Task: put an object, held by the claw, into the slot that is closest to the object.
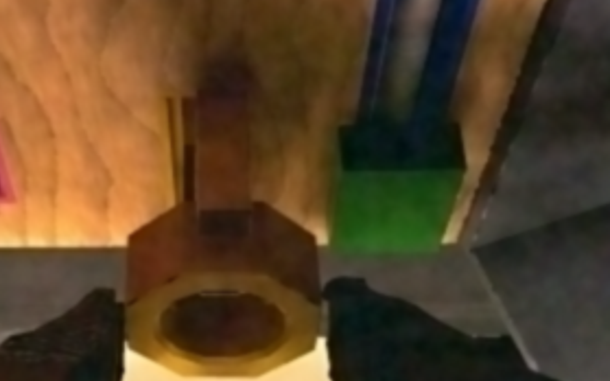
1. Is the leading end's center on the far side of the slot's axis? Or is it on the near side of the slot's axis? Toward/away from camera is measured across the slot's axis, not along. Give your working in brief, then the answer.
Leading end at (218, 171), slot at (205, 169)
Gap along the axis ≈ 4.0 mm
Pushed straight in, it lands at (218, 148)
Its miss has a component of 20.5 px to the near side
Scale that way ≈ 3.42 px/mm
Offset = 20.5 / 3.42 = 6.0 mm
So: near side

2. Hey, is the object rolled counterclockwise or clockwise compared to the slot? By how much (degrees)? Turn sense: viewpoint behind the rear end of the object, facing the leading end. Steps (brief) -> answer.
Across its leading end, its midline runs from (195, 171) to (241, 171)
Matched to the slot, that would run from (195, 171) to (241, 170)
So it's rolled about 2° clockwise
So: clockwise, 2 deg

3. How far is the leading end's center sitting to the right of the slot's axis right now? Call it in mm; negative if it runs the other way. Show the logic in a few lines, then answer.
Leading end at (218, 171), slot at (205, 169)
Gap along the axis ≈ 4.0 mm
Pushed straight in, it lands at (218, 148)
Its miss has a component of 13.4 px right
Scale that way ≈ 6.39 px/mm
Offset = 13.4 / 6.39 = 2.1 mm
So: 2.1

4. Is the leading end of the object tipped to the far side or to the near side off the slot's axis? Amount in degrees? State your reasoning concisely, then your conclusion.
If it were straight, the object would be seen about 58° from end-on
It's seen about 50° from end-on
Its rear end leans 58 - 50 = 8° to the near side, so its leading end points to the far side
So: far side, 8 deg

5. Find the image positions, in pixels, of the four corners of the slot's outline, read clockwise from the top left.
(169, 98), (236, 97), (234, 228), (179, 228)

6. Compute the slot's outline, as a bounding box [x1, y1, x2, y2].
[169, 97, 236, 228]

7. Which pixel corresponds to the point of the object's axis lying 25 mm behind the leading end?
(221, 310)

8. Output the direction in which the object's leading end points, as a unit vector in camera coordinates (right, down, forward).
[0.02, -0.74, 0.67]
